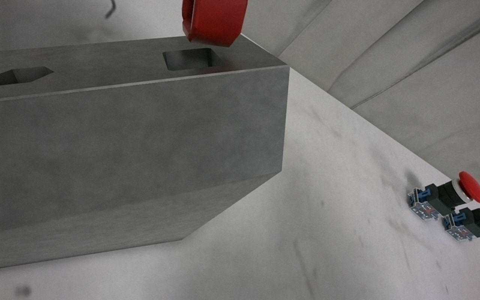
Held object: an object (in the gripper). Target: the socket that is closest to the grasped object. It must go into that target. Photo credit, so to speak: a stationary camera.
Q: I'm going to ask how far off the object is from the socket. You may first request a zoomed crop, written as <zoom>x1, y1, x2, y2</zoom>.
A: <zoom>120, 0, 300, 180</zoom>
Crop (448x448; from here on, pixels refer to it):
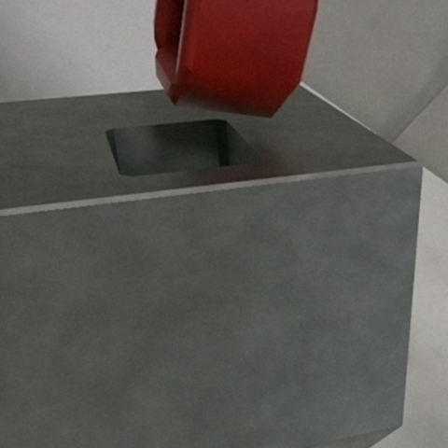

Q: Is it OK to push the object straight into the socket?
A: No. Swing the object's rear end 14° left and 5° to the far side, pivoting on its leading end. Move the object 5.9 mm left and 1.2 mm to the near side. Then slide it straight in.

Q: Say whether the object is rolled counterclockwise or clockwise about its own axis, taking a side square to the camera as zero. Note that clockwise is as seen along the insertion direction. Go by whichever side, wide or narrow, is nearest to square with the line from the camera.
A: counterclockwise

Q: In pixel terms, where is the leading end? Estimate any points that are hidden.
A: (216, 100)

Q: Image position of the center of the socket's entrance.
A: (178, 144)

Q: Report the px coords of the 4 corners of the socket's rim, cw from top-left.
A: (103, 129), (224, 118), (265, 162), (120, 177)

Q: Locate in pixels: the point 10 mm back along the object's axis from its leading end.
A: (228, 25)

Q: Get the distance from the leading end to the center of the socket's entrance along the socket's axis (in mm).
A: 5.4 mm

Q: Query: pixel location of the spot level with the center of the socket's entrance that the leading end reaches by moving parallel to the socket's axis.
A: (219, 140)

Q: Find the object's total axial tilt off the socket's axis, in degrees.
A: 14°
